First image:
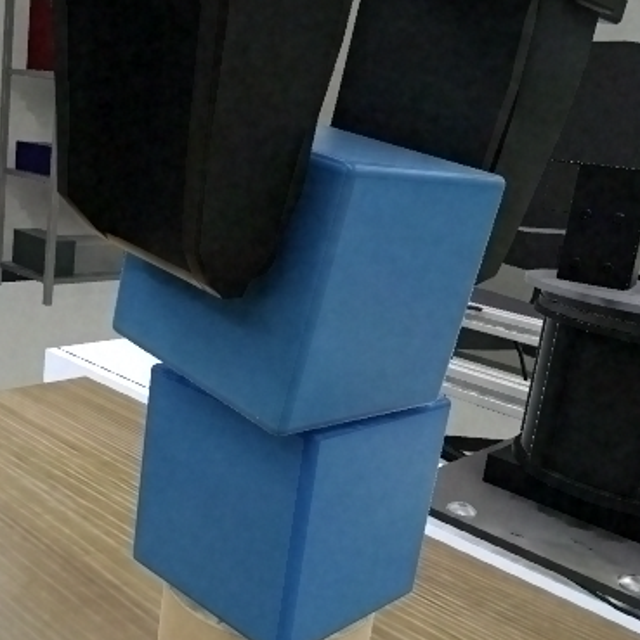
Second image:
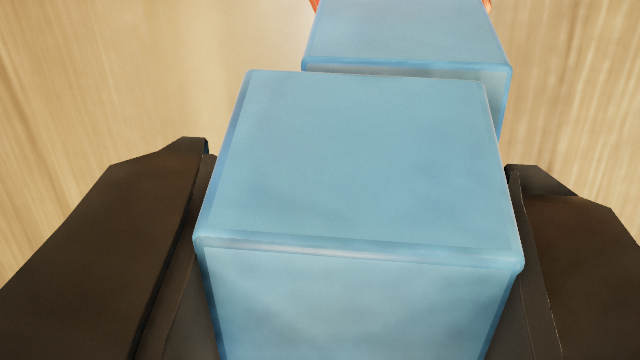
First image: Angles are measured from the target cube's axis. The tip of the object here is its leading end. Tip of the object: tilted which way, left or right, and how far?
6° to the left
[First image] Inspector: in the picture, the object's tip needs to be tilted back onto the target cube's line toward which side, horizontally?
Right
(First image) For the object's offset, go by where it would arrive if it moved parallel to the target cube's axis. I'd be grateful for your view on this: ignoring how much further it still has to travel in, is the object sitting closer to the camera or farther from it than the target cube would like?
closer
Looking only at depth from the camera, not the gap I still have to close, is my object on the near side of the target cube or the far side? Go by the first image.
It's on the near side.
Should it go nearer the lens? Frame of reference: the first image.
No
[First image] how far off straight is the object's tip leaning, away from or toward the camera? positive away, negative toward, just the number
+4°
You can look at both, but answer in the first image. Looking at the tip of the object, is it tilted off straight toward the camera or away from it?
Away
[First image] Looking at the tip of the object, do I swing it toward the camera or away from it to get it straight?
Toward
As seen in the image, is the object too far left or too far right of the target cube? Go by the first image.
Too far left
